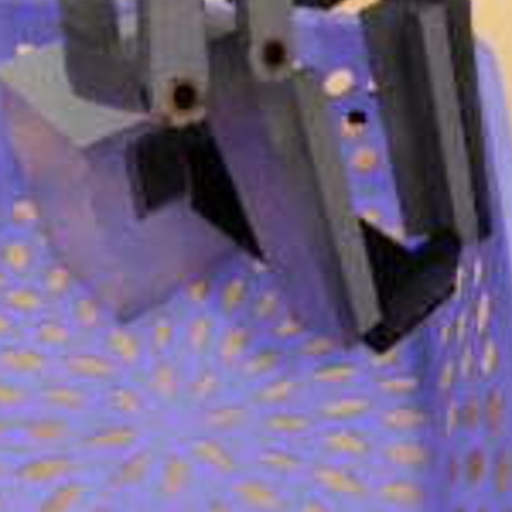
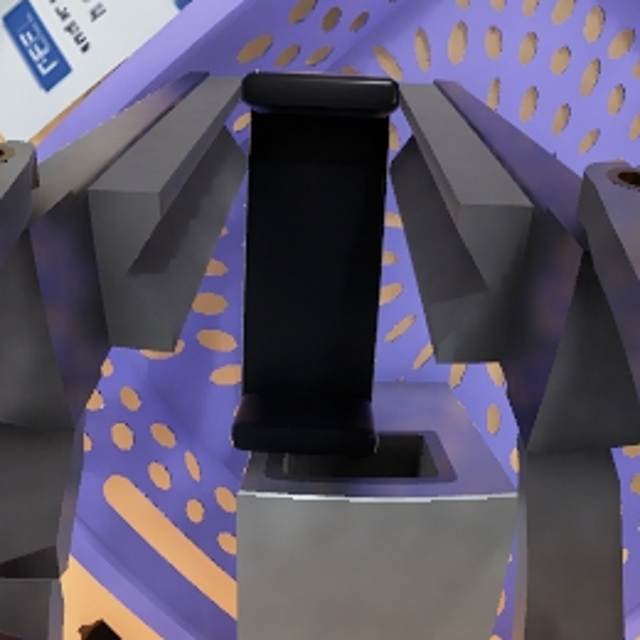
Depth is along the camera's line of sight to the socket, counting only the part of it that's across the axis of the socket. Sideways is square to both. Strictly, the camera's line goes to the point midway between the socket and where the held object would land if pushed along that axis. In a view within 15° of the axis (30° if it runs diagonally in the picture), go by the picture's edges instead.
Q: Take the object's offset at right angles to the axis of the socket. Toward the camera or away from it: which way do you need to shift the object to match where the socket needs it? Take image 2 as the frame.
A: Toward

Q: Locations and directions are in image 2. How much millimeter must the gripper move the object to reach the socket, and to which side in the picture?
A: 11.8 mm to the right

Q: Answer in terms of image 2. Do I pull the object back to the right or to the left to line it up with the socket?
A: right

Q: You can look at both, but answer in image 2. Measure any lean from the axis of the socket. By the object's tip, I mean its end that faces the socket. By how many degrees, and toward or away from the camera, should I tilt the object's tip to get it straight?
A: 4.6 degrees, toward the camera.

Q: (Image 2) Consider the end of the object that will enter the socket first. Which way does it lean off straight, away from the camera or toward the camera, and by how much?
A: Away from the camera, 4.6°

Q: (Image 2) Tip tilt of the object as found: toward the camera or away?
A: As found, the tip is tilted 4.6° away from the camera.
